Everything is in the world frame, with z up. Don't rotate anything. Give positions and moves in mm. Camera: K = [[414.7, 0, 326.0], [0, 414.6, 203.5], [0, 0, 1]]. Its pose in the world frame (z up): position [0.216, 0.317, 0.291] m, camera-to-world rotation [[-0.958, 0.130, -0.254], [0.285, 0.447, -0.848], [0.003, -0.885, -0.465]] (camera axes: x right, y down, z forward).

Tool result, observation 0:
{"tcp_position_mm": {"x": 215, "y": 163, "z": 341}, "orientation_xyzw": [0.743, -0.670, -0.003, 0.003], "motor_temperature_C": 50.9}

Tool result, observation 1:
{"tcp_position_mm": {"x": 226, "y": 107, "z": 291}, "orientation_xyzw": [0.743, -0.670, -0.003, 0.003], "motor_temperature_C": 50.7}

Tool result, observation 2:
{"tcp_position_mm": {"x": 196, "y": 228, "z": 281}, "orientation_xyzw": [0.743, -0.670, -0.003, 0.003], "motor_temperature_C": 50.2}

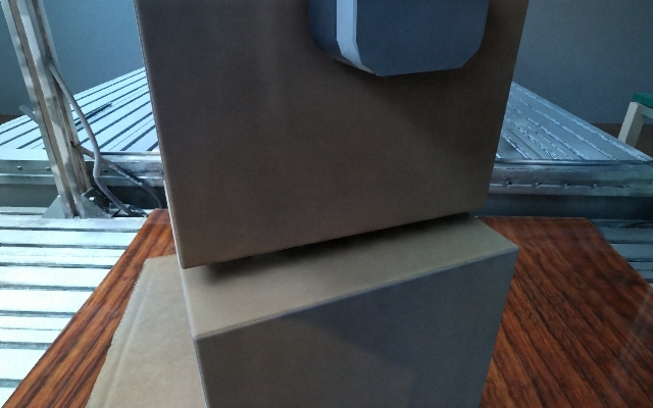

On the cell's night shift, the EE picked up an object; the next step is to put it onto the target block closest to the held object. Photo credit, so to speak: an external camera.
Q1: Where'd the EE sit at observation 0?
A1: {"x": 215, "y": 163, "z": 341}

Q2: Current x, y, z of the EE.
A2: {"x": 196, "y": 228, "z": 281}

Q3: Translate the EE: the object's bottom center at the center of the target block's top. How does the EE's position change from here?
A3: {"x": -1, "y": 11, "z": -3}
